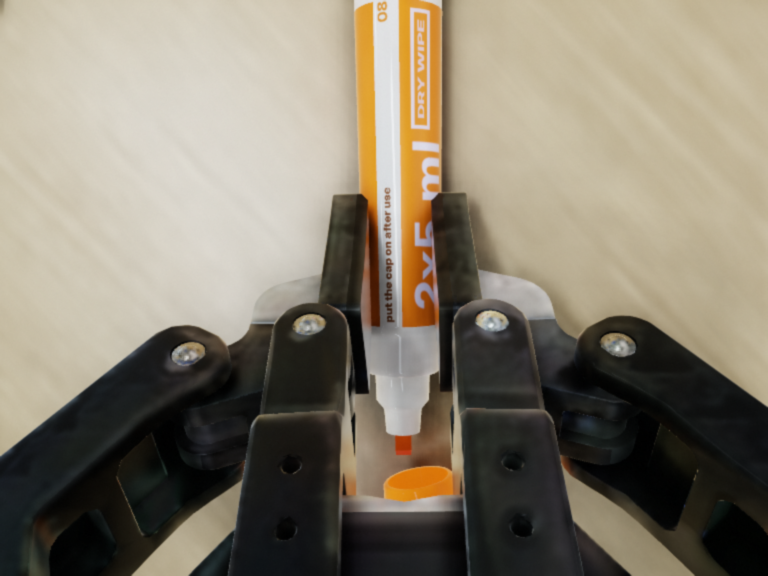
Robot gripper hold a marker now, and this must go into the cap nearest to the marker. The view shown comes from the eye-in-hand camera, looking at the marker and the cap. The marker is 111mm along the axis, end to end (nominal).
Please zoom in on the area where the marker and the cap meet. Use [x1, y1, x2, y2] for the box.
[310, 320, 510, 520]
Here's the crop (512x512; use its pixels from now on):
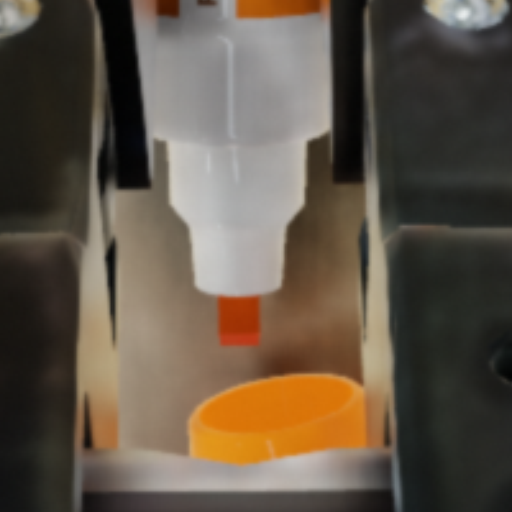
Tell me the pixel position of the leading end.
(239, 351)
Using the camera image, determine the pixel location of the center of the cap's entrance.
(276, 404)
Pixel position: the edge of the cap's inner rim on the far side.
(271, 380)
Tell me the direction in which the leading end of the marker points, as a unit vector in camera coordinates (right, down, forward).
[0.01, 1.00, 0.07]
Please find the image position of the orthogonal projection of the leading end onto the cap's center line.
(268, 357)
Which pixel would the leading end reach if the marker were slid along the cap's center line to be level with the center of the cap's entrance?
(247, 396)
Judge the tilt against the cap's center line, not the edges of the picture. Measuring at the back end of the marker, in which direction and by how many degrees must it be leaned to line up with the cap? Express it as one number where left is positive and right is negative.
+9°
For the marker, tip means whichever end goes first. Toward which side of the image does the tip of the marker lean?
Left
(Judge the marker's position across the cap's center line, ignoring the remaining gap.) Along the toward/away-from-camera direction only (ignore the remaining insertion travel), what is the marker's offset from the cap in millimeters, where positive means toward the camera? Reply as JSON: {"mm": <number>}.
{"mm": -3.3}
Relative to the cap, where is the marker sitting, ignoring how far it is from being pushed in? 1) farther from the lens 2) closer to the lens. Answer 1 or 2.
1
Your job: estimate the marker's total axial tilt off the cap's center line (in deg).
9
